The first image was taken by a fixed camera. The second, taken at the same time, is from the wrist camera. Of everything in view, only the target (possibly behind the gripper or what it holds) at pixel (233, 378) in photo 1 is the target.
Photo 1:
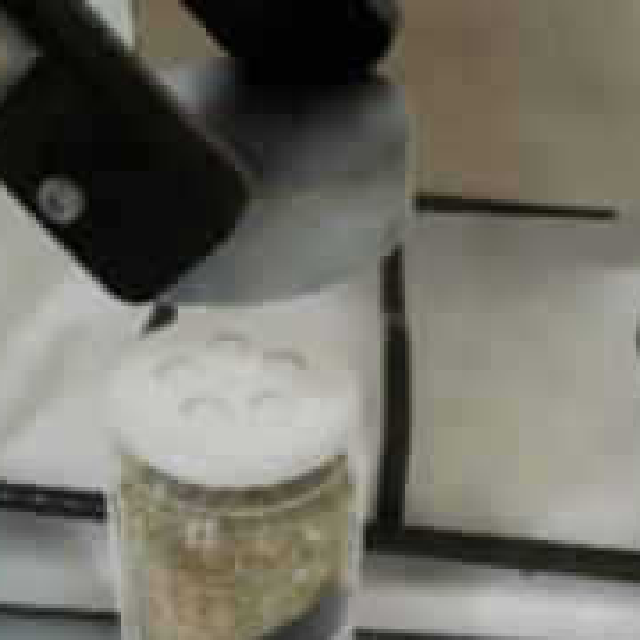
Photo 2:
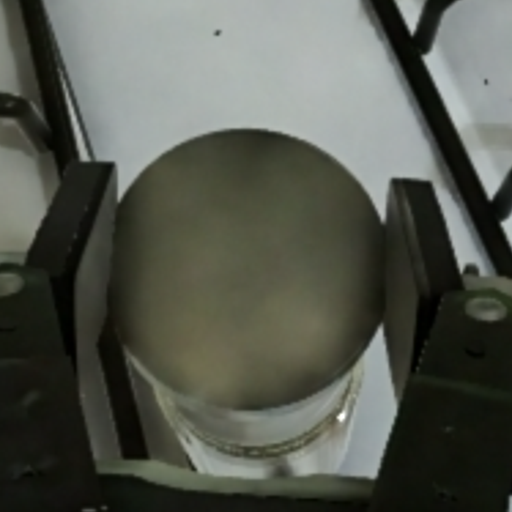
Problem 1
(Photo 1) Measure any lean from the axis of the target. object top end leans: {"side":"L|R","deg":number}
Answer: {"side":"L","deg":5}
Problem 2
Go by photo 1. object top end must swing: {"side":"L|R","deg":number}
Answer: {"side":"R","deg":5}
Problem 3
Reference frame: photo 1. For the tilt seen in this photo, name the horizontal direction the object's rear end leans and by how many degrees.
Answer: Left, 5°
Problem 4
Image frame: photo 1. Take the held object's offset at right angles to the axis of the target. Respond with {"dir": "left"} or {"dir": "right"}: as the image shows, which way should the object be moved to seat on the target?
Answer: {"dir": "left"}
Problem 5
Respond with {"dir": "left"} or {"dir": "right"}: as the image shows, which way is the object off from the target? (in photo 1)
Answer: {"dir": "right"}
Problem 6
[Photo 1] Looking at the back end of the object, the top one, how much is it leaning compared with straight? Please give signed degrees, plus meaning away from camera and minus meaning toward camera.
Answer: -3°
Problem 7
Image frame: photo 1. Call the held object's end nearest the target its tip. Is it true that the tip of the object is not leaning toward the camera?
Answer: Yes
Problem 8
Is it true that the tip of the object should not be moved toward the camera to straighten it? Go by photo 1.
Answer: No
